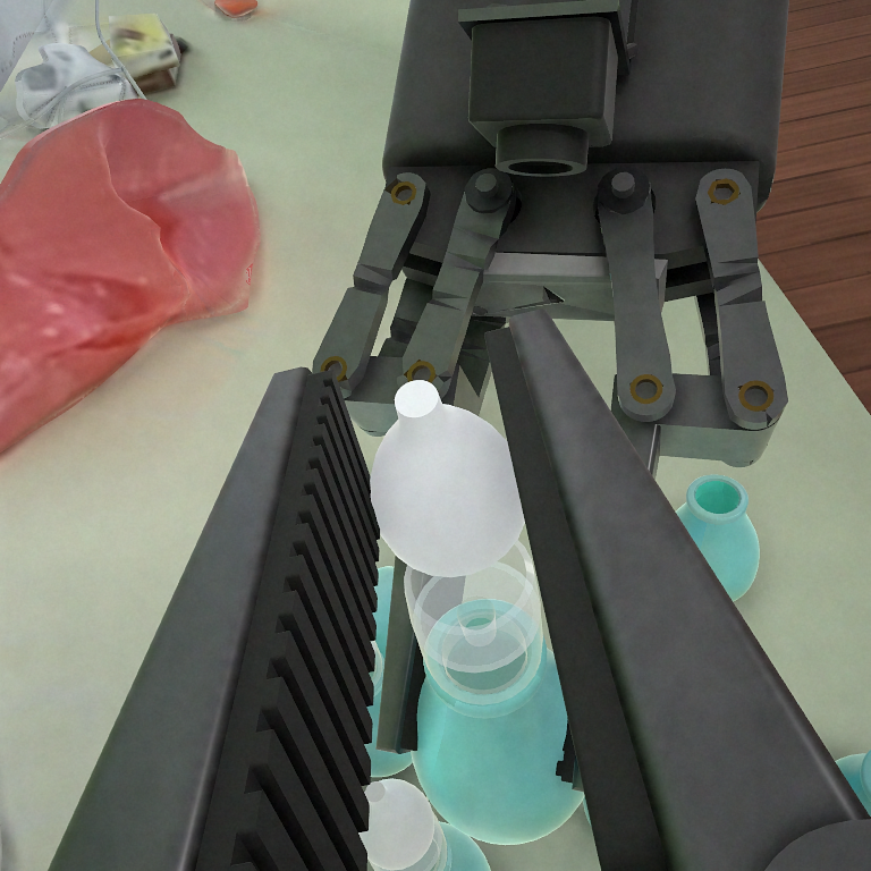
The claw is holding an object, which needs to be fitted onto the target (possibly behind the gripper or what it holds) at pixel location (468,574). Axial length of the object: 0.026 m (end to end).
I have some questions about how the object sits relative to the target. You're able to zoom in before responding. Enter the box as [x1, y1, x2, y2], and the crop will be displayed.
[350, 270, 780, 700]
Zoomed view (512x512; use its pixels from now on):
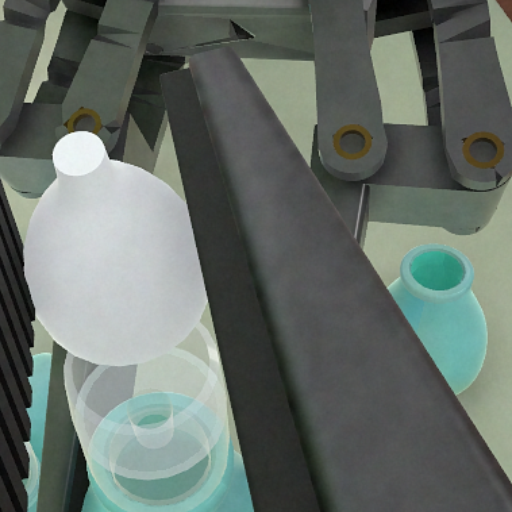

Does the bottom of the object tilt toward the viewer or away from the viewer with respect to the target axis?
away

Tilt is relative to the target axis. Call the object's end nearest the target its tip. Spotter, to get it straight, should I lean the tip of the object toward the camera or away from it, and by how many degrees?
Toward the camera, 12°

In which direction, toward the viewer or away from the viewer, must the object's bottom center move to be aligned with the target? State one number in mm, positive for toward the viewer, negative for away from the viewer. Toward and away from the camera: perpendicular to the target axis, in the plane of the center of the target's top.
-0.4

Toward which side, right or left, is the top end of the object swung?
left

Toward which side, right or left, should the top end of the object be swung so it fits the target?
right

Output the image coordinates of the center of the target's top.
(140,363)

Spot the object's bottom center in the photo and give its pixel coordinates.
(121,282)

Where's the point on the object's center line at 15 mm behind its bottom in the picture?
(99,215)

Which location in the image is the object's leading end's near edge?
(141,365)

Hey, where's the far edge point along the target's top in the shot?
(126,301)

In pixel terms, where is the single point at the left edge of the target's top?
(63,380)

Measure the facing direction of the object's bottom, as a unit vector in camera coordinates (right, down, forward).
[0.16, 0.50, 0.85]

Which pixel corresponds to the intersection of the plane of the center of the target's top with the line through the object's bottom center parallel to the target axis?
(140,366)

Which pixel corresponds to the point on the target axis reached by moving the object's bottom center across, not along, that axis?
(121,279)
